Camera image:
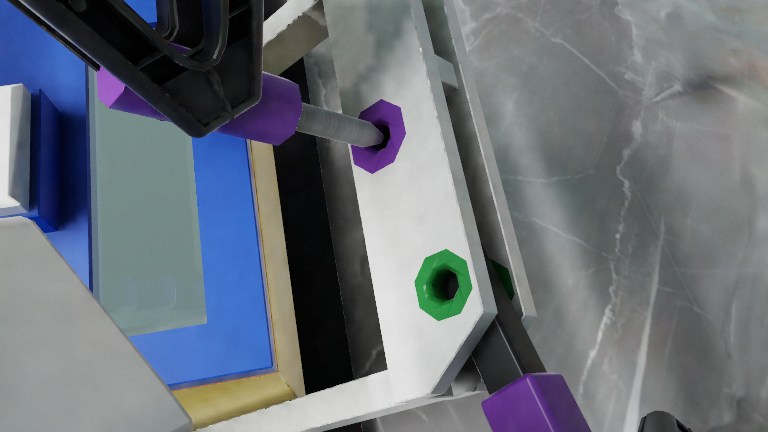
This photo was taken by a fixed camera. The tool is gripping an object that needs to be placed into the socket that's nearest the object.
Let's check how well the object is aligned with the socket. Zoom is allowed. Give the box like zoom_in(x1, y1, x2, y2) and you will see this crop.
zoom_in(250, 20, 430, 200)
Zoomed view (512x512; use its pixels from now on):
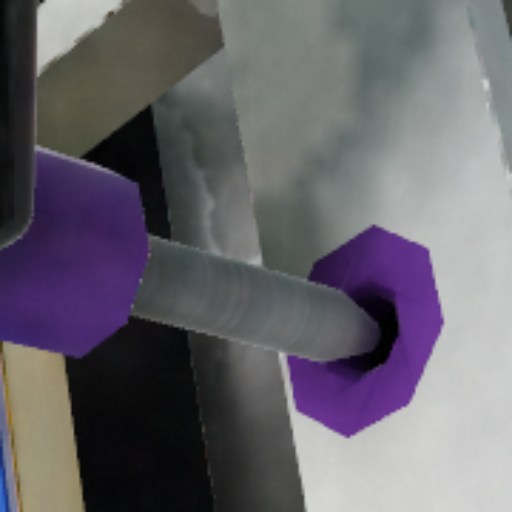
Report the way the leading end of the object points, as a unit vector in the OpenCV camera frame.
[0.70, 0.11, 0.70]
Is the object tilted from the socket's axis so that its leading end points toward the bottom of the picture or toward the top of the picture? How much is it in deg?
Up, 4 degrees
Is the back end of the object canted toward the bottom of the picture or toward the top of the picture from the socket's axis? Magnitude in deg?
Down, 4 degrees
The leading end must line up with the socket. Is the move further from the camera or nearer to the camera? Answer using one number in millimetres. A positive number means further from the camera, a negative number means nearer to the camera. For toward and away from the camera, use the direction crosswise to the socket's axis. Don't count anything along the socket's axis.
2.6
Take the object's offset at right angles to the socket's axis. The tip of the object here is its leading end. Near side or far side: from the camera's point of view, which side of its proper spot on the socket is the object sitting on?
Near side
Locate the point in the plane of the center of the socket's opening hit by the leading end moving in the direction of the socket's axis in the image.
[380, 340]
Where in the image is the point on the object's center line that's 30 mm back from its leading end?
[72, 256]
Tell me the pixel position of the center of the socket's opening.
[360, 331]
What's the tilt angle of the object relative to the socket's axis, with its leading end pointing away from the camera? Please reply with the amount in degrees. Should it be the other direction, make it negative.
-2
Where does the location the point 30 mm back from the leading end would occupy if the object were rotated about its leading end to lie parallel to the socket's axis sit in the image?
[88, 231]
